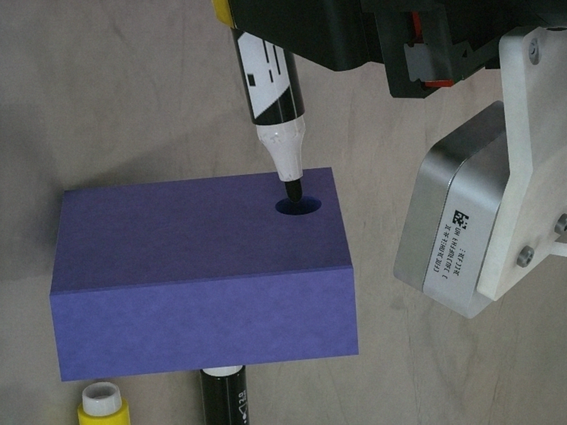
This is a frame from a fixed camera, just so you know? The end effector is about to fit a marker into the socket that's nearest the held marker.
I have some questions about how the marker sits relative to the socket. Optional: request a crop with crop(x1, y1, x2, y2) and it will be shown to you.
crop(210, 80, 390, 260)
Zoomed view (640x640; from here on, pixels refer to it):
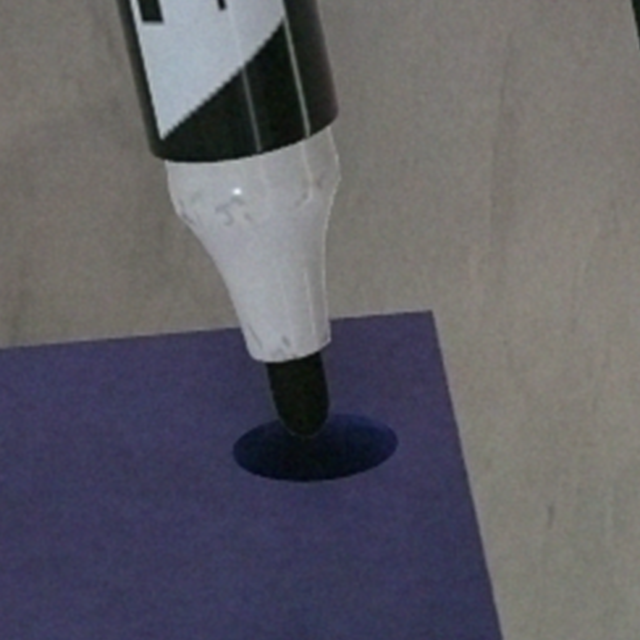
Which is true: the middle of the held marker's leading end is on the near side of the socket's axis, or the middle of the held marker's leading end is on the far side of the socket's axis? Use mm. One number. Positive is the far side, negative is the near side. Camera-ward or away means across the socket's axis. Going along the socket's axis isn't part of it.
-0.1
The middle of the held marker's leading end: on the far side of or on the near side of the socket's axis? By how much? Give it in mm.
Near side, 0.1 mm
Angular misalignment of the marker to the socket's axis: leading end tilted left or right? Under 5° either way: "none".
Right
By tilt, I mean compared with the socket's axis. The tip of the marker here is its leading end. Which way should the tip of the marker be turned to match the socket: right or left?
Left
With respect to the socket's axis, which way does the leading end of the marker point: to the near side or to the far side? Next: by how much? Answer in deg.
Near side, 4°
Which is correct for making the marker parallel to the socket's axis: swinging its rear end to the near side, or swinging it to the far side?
Near side
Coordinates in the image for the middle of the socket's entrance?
(315, 446)
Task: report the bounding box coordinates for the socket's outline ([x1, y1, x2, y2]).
[231, 413, 398, 481]
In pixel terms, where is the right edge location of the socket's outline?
(398, 440)
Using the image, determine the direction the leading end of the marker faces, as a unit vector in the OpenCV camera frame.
[0.20, 0.92, 0.34]
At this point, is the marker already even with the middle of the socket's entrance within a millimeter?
Yes
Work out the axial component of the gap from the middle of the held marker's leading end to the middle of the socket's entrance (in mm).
0.9 mm
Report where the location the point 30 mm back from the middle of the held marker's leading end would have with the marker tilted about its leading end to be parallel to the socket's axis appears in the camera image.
(282, 84)
